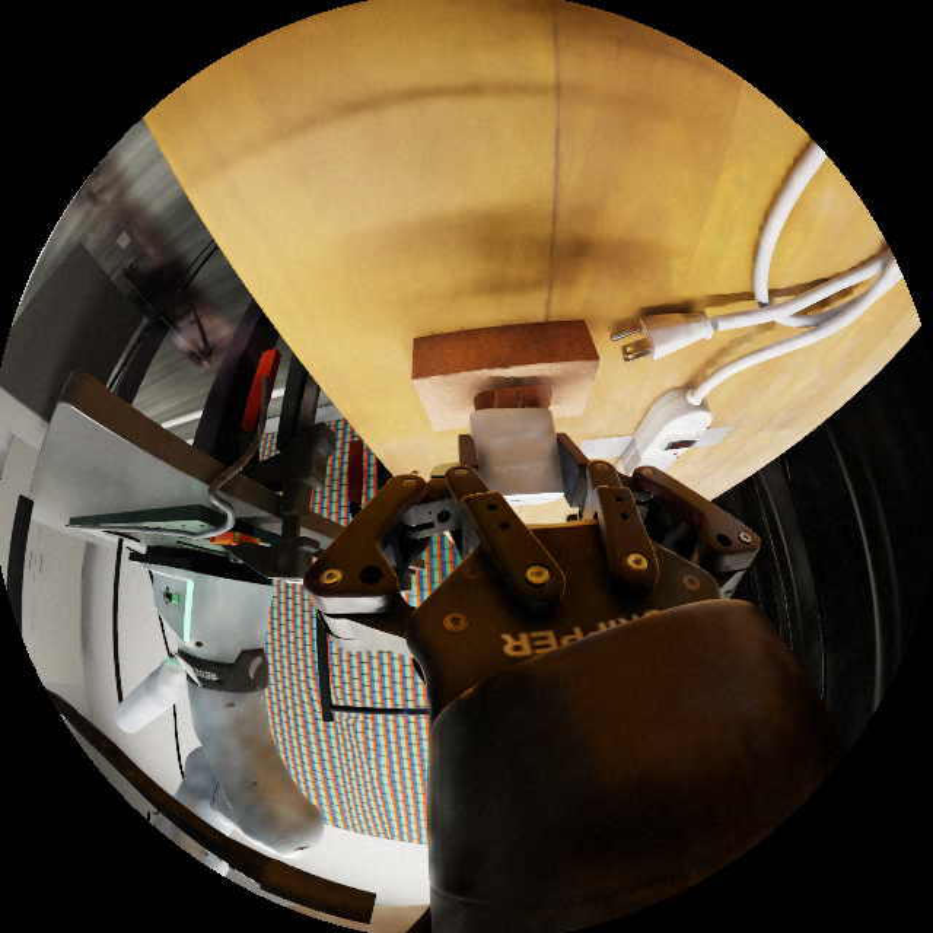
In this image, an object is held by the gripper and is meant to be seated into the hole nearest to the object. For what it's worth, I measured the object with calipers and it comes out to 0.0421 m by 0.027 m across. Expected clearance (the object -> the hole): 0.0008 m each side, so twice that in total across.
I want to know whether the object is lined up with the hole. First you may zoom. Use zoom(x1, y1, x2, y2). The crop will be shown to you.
zoom(400, 280, 610, 490)
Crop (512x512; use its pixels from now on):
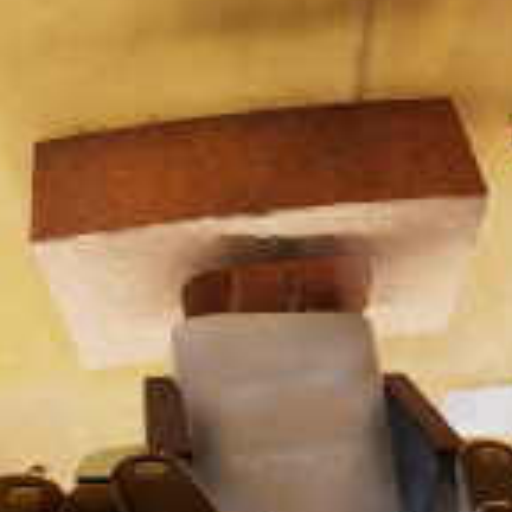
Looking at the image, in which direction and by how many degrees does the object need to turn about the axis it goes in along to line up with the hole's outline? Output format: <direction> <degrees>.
counterclockwise 9
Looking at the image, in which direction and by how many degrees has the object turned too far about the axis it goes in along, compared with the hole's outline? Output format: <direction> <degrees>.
clockwise 9
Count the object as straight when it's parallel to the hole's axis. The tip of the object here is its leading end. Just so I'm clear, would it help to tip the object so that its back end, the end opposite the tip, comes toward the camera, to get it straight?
Yes
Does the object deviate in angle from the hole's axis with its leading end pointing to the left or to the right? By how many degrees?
1° right
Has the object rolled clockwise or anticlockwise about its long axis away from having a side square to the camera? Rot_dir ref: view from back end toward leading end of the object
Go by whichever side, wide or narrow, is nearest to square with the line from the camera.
clockwise
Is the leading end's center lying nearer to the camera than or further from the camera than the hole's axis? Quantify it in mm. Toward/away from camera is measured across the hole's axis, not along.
11.2 mm nearer
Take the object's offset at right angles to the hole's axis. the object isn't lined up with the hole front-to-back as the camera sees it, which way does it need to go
back, away from the camera
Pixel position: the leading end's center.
(260, 274)
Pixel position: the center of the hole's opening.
(277, 299)
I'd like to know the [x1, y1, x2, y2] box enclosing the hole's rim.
[180, 256, 372, 338]
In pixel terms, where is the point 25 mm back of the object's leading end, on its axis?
(273, 380)
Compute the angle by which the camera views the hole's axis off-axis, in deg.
57
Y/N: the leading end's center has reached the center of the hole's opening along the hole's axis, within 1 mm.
yes
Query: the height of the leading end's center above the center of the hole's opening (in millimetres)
0.2
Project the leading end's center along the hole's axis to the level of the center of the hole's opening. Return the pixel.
(260, 273)
